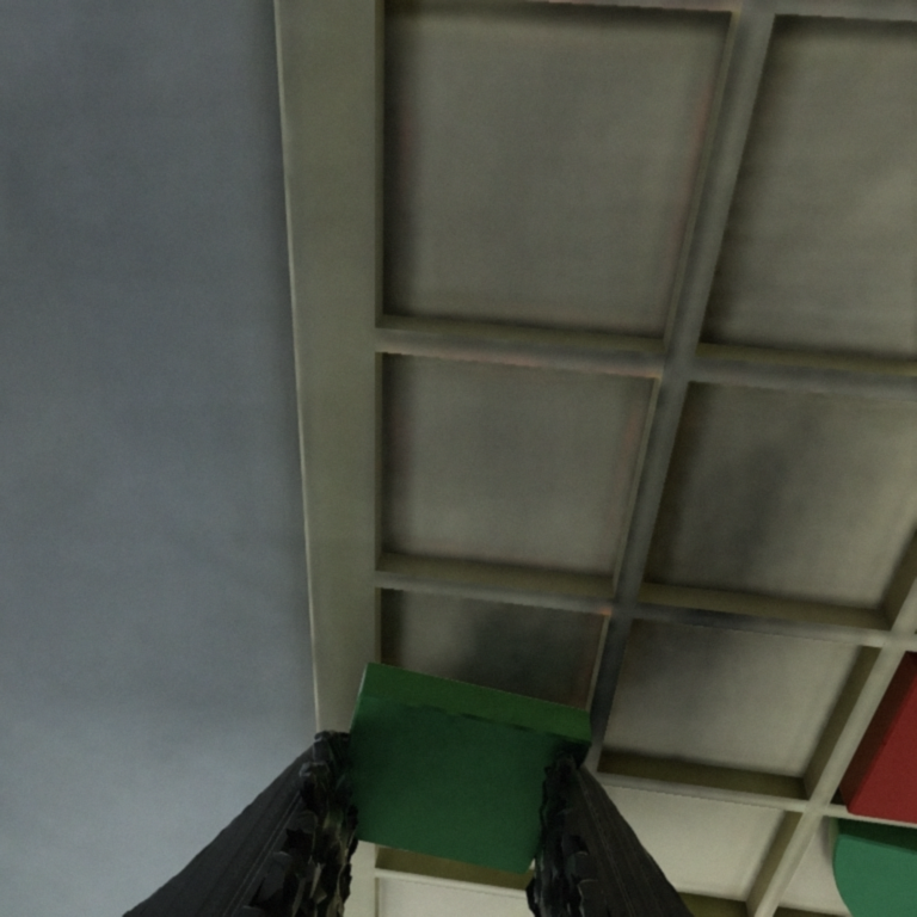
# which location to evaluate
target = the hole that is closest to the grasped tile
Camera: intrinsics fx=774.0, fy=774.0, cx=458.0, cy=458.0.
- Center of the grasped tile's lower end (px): (453, 757)
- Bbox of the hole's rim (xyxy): [372, 584, 611, 770]
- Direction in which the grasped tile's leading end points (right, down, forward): [0.07, -0.51, 0.86]

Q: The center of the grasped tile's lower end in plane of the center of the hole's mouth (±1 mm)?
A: No
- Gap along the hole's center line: 7.0 mm
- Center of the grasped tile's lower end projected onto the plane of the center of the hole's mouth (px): (460, 711)

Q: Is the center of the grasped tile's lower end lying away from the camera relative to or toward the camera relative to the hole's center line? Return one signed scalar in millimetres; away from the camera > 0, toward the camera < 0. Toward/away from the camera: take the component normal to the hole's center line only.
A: +5.6

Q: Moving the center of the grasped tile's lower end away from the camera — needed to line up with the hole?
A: No

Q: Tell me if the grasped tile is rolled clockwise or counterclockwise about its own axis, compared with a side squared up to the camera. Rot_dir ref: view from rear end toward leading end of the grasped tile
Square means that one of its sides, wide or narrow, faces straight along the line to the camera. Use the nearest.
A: Clockwise

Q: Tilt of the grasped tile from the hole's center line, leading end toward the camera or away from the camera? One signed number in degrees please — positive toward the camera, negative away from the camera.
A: -1

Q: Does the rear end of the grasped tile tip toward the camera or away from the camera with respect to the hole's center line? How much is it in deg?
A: 1 degree toward

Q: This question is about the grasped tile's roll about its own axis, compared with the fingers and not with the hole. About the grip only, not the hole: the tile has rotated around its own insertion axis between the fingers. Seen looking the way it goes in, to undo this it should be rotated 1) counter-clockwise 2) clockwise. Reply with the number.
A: 1

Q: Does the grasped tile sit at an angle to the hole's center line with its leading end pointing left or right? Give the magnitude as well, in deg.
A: 3 degrees left

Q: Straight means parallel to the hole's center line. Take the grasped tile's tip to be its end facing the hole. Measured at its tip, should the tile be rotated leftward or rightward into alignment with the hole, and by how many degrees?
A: Rightward, 3°

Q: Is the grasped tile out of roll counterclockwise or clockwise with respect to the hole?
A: Clockwise

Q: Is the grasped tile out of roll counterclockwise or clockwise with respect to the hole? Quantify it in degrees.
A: 11 degrees clockwise
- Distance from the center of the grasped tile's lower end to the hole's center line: 6.0 mm
